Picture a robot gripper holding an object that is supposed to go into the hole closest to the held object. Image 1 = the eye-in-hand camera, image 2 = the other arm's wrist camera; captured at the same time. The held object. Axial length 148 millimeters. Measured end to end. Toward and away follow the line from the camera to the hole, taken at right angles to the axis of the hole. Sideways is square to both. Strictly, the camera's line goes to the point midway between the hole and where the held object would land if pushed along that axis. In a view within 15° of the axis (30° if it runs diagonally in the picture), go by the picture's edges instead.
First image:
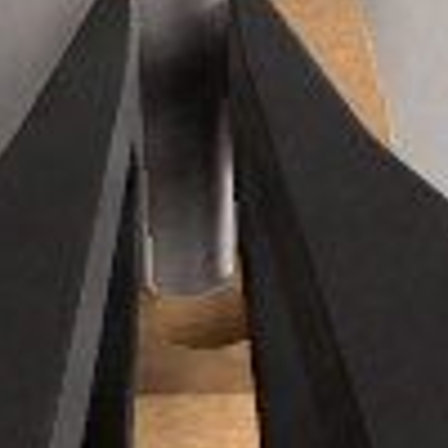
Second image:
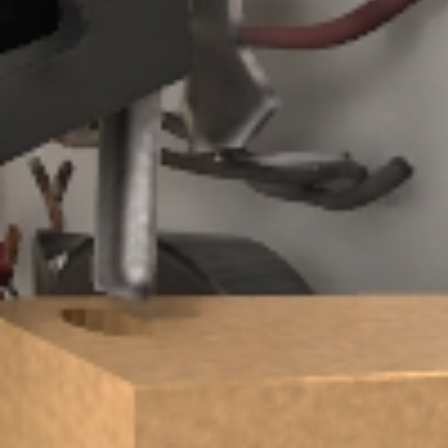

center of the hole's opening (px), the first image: [205, 316]
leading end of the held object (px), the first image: [187, 287]
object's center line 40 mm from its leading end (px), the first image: [179, 44]
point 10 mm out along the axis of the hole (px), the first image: [205, 270]
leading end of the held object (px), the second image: [121, 301]
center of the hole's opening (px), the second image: [108, 322]
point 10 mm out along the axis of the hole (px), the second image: [107, 250]
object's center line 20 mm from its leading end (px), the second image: [128, 156]
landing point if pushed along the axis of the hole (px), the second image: [121, 317]
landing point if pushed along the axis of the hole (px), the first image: [187, 298]
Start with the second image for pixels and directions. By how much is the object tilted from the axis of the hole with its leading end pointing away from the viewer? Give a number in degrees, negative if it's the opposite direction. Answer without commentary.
-2
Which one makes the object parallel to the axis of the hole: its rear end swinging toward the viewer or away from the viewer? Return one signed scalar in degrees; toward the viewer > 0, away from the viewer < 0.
2
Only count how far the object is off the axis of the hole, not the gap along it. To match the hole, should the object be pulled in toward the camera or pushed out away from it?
Pulled in
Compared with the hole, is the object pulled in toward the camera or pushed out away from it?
Pushed out
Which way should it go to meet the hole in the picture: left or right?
Left
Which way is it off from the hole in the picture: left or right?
Right
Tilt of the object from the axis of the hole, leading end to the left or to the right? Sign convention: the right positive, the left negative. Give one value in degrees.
-2
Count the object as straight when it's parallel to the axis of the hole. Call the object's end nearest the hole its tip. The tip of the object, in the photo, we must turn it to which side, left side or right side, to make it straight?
right
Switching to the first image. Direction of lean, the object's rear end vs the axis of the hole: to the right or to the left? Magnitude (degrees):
0°
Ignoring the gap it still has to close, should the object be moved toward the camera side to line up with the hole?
Yes
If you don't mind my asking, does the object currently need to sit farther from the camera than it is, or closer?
closer
